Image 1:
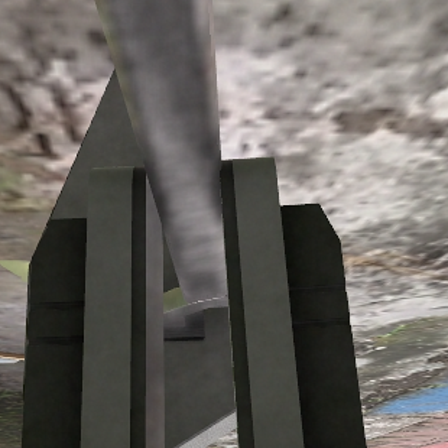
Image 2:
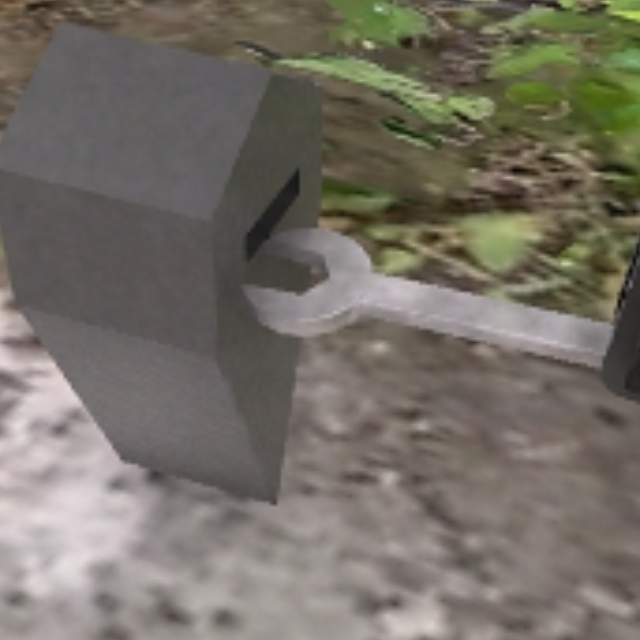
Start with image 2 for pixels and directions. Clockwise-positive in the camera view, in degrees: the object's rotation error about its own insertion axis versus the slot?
-9°
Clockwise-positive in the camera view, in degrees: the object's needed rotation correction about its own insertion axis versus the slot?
9°
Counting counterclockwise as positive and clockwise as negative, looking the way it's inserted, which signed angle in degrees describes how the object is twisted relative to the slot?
9°
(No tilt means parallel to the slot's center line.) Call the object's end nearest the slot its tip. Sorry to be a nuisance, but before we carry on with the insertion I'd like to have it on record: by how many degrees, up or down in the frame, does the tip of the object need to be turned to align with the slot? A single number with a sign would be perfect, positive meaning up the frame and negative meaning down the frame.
+2°
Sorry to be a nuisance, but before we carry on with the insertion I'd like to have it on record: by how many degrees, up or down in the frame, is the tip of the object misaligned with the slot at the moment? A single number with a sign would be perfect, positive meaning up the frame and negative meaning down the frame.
-2°
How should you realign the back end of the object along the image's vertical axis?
Tilt it down
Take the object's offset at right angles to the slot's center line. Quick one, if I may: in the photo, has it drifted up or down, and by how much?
Down, 10.4 mm
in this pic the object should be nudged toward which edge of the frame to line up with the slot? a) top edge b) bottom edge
a
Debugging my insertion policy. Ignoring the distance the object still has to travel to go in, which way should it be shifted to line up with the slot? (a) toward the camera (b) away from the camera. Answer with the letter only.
b
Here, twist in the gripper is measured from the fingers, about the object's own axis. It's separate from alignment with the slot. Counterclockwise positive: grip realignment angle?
-8°
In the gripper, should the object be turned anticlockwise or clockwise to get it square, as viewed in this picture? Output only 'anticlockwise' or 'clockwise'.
clockwise
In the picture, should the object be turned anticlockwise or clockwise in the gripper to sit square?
clockwise
